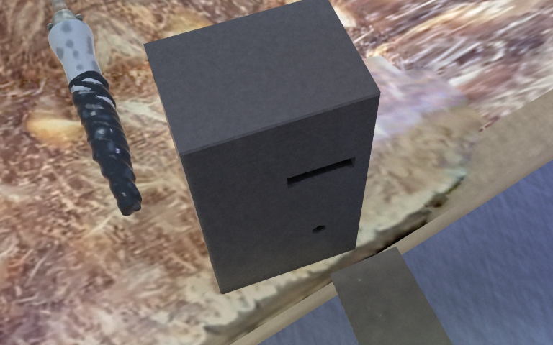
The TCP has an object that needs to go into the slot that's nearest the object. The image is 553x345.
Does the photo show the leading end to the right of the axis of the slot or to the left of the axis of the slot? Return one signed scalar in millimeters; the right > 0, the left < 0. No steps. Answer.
0.0

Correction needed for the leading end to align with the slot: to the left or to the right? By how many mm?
0.0 mm

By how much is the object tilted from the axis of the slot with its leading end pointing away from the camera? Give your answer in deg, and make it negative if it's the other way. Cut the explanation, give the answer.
5.8

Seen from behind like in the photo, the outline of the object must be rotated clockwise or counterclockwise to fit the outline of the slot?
clockwise

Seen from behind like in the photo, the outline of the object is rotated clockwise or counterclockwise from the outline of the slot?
counterclockwise
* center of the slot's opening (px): (321, 172)
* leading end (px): (363, 263)
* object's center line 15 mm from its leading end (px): (385, 306)
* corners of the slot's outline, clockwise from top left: (287, 178), (355, 156), (354, 167), (287, 188)
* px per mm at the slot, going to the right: 3.1
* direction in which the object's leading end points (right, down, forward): [-0.33, -0.74, 0.59]
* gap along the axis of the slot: 34.6 mm
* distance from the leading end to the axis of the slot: 0.1 mm
